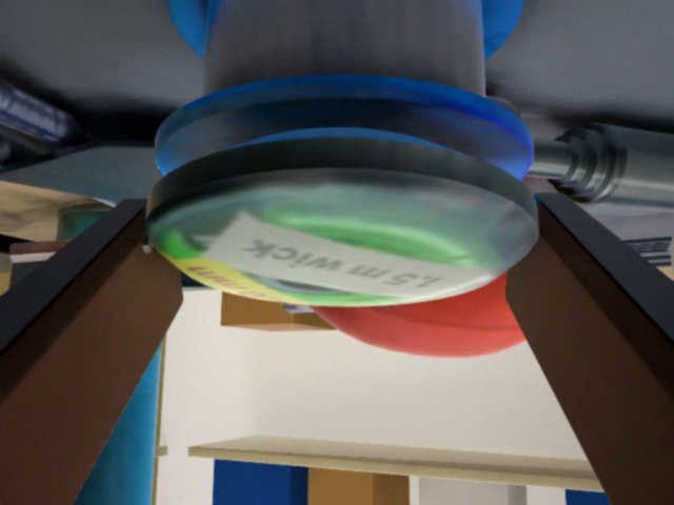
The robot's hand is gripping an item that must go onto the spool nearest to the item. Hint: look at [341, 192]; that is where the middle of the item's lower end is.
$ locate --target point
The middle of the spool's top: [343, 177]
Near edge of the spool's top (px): [344, 95]
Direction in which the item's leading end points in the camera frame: [0.02, -0.95, 0.30]
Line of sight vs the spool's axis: 72°
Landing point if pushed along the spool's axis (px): [342, 146]
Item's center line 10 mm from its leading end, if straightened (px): [341, 266]

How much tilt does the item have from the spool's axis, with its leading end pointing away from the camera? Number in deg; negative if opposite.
+6

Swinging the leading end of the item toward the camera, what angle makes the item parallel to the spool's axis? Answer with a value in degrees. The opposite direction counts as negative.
+6

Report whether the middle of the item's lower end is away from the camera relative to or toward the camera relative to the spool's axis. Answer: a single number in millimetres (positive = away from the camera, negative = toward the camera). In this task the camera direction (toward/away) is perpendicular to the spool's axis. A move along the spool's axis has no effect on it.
-13

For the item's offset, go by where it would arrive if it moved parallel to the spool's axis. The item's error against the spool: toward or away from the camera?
Toward
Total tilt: 6°
